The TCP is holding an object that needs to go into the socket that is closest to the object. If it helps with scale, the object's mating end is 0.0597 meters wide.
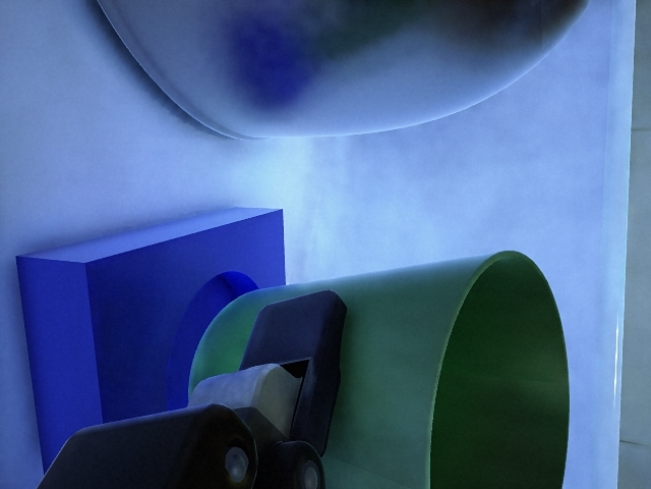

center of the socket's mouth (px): [225, 359]
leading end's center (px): [260, 376]
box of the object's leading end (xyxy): [185, 289, 317, 468]
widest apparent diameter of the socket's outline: 184 px
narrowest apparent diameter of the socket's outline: 97 px
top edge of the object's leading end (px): [277, 291]
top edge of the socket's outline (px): [243, 273]
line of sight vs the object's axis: 43.2°
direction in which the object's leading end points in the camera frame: [-0.75, 0.03, 0.66]
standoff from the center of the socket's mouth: 16.9 mm
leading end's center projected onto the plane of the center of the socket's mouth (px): [216, 368]
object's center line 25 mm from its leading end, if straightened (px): [331, 389]
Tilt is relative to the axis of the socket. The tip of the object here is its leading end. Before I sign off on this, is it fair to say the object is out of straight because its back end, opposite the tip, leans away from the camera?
No
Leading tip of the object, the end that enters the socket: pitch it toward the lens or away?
Toward the lens
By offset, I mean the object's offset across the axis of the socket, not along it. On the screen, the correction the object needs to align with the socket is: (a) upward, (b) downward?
(a) upward
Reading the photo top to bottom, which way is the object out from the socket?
Toward the bottom
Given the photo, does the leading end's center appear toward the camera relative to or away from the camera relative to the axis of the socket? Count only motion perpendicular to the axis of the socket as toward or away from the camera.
toward
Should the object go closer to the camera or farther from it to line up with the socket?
Farther
